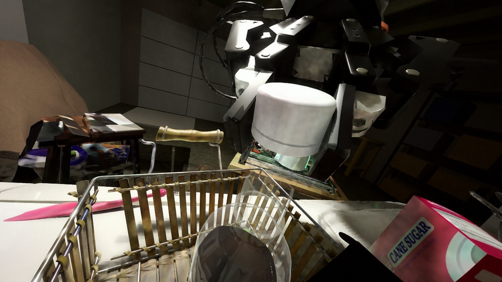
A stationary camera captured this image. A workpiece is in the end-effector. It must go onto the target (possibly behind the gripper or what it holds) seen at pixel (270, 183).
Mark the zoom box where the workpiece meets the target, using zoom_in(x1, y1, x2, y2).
zoom_in(180, 80, 350, 250)
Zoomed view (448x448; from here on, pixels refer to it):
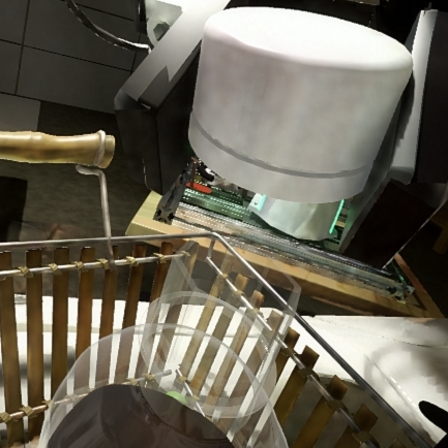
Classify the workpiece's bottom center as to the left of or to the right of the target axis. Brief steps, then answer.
Bottom at (276, 145), target at (237, 271)
Gap along the axis ≈ 27.2 mm
Pushed straight on, it lands at (228, 275)
Its miss has a component of 7.4 px to the left
Scale that way ≈ 5.23 px/mm
Offset = 7.4 / 5.23 = 1.4 mm
=> left
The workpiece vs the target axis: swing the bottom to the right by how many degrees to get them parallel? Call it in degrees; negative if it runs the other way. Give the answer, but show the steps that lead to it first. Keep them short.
Bottom at (276, 145)
10 mm back along its center line: (290, 91)
If it were straight, that would be at (297, 89)
The difference has a component of 5.3 px to the left
At about 6.33 px/mm, that's 5.3 / 6.33 = 0.8 mm
Its upper end leans asin(0.8 / 10) = 5° that way, so its bottom points to the right
=> -5
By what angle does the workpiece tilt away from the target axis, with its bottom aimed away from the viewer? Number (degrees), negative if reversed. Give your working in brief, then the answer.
If it were straight, the workpiece would be seen about 78° from end-on
It's seen about 62° from end-on
Its upper end leans 78 - 62 = 16° toward the viewer, so its bottom points away from the viewer
=> 16
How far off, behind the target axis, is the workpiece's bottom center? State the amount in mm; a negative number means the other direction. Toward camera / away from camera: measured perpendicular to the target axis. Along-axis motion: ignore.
-2.8
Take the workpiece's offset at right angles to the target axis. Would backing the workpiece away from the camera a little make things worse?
No
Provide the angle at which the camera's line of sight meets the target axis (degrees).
60
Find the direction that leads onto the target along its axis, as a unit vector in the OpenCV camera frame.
[-0.27, 0.91, 0.31]
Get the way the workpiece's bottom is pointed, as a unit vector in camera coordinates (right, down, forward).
[-0.10, 0.84, 0.54]
